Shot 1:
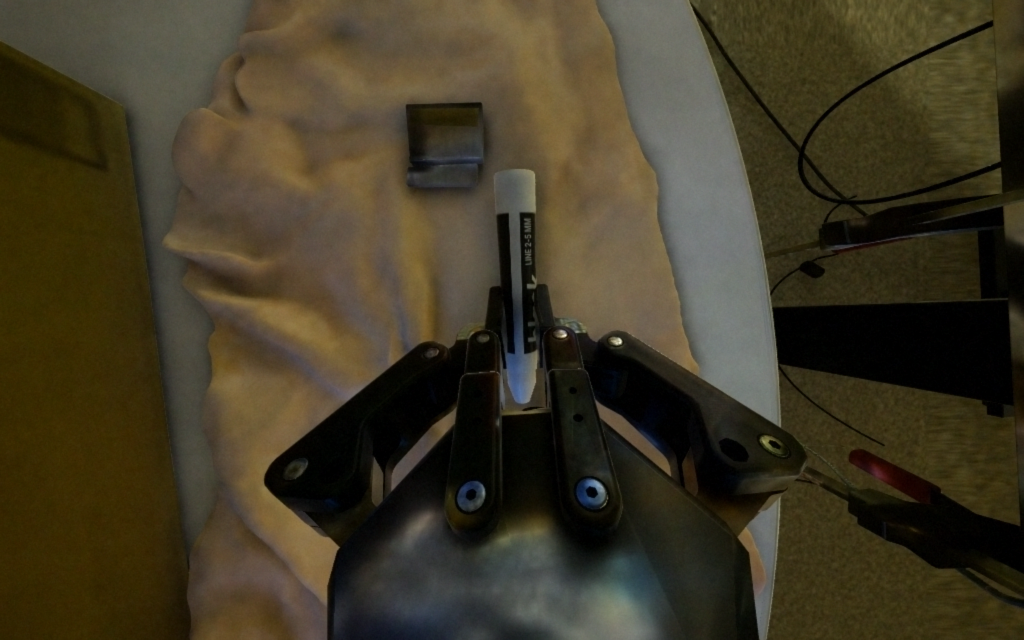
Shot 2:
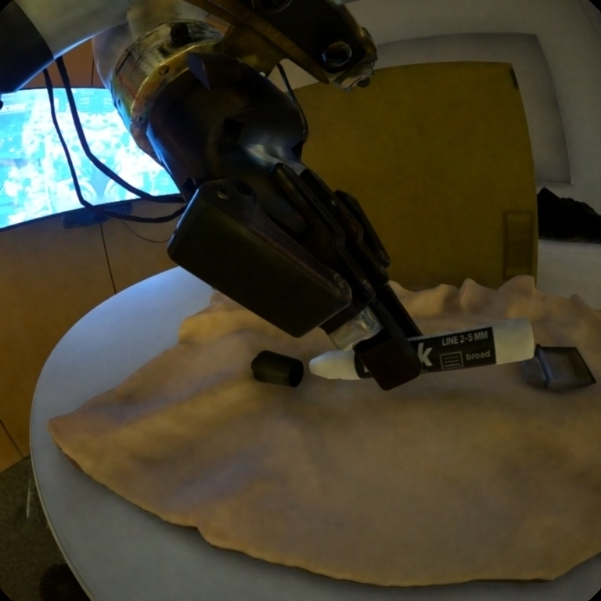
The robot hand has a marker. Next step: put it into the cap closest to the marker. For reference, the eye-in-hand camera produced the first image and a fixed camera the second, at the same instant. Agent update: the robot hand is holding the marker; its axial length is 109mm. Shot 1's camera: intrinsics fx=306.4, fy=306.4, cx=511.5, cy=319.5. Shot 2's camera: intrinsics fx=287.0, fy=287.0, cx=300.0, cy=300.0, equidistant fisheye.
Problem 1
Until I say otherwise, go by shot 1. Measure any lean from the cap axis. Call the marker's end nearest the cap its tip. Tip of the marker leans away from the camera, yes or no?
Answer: Yes

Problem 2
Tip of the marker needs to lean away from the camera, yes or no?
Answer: No

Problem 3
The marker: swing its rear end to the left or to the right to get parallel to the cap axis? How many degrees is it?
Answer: right, 1 degree

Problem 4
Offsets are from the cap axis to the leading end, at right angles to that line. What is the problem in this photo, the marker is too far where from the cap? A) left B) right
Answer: A

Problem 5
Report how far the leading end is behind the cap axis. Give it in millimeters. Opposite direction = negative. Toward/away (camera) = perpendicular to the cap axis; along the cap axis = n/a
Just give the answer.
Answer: -2

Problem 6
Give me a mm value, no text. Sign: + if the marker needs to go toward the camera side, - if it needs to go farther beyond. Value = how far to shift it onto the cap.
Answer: -2

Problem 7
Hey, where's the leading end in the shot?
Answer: x=522, y=399

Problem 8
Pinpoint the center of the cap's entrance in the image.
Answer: x=536, y=410

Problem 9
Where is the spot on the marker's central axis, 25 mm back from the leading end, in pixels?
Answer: x=520, y=354

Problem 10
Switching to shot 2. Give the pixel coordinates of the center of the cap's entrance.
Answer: x=296, y=373

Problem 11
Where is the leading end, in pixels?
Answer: x=313, y=366

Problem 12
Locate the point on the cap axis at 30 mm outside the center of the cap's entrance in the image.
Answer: x=348, y=384

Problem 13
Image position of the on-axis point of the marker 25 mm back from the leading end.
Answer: x=355, y=362

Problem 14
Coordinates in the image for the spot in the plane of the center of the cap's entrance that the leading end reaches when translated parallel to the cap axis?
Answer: x=303, y=364

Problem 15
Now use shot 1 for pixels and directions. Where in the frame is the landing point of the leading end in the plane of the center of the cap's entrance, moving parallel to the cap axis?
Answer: x=522, y=412

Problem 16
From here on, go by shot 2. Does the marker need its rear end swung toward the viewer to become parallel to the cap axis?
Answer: no
